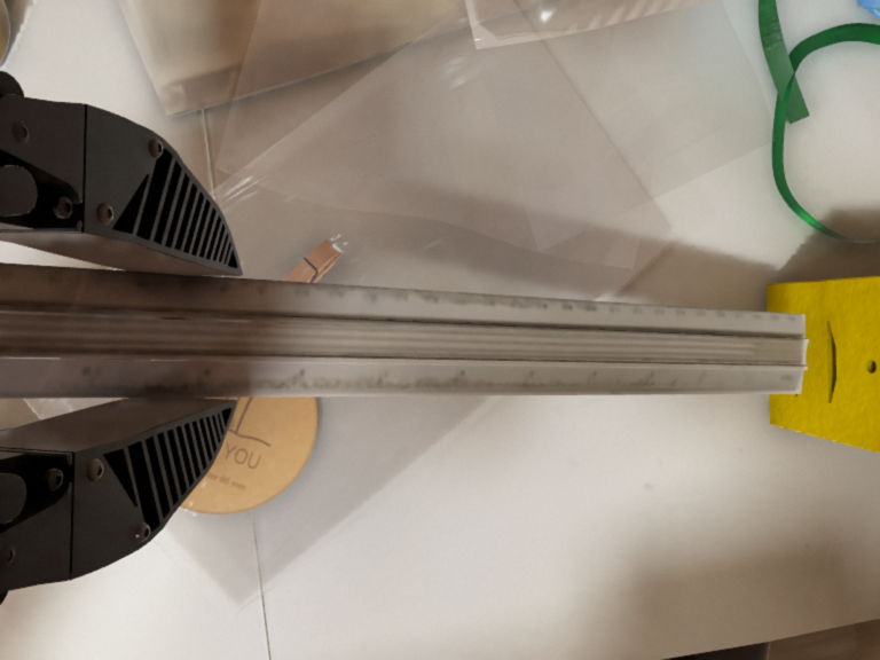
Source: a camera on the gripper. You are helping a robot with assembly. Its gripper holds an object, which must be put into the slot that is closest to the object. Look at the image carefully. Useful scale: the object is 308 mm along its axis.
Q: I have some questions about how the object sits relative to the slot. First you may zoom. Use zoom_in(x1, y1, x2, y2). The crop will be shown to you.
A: zoom_in(480, 240, 880, 640)
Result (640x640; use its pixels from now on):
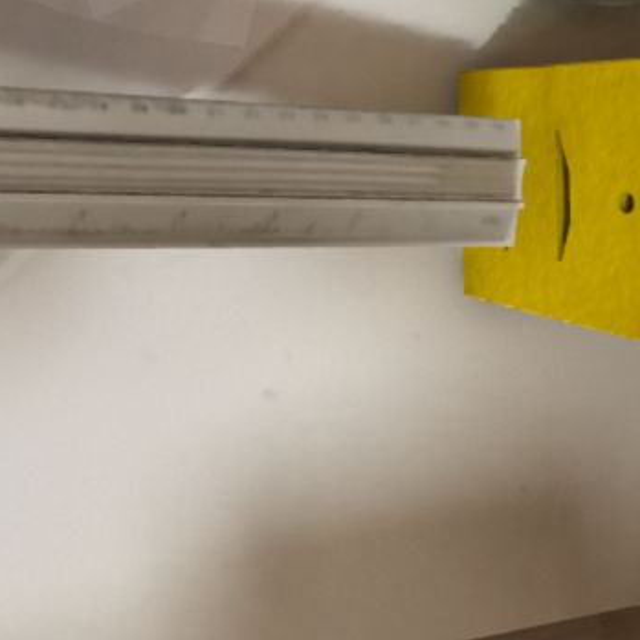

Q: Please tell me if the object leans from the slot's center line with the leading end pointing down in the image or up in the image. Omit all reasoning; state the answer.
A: down

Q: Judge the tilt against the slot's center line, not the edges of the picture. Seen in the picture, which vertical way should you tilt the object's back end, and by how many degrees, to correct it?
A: Down, 3°

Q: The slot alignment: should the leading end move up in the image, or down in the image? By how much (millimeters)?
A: 3.9 mm down

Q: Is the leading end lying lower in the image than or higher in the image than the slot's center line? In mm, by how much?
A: 3.9 mm higher

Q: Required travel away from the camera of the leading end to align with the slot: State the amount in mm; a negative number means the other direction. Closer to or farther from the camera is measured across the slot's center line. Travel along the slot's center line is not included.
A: +6.0

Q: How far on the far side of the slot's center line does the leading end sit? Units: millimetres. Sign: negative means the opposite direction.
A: -6.0

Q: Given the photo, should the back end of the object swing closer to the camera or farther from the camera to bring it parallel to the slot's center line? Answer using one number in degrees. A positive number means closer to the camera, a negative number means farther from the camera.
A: -19
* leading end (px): (519, 183)
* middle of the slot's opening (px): (563, 196)
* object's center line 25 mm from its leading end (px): (447, 181)
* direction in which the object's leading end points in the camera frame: [0.90, 0.03, 0.43]
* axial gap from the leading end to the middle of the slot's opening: 15.6 mm
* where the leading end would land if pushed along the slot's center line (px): (577, 180)
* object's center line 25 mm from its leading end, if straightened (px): (424, 187)
